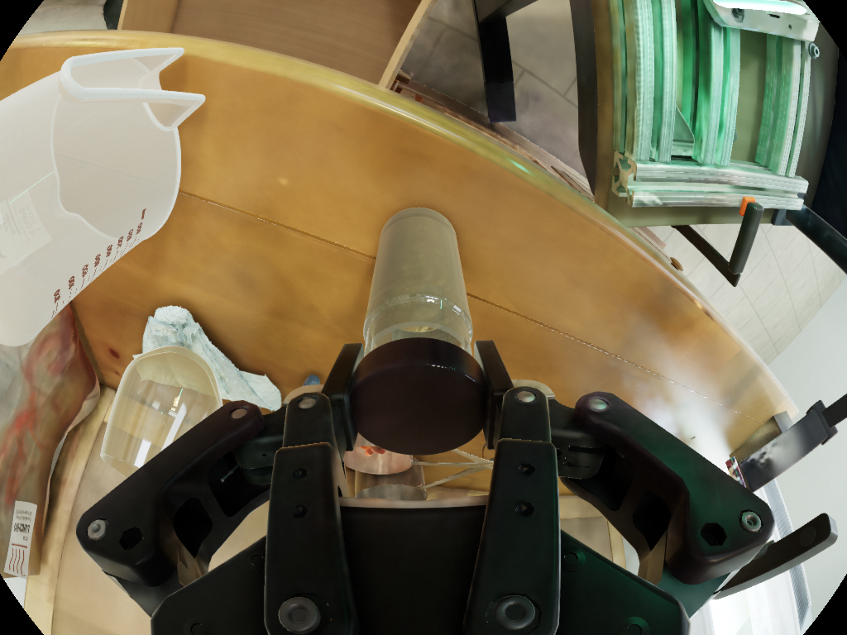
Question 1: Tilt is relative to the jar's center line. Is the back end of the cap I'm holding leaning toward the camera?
Yes.
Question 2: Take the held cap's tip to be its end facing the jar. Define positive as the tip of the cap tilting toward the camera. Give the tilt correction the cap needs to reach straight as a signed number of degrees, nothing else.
8.6
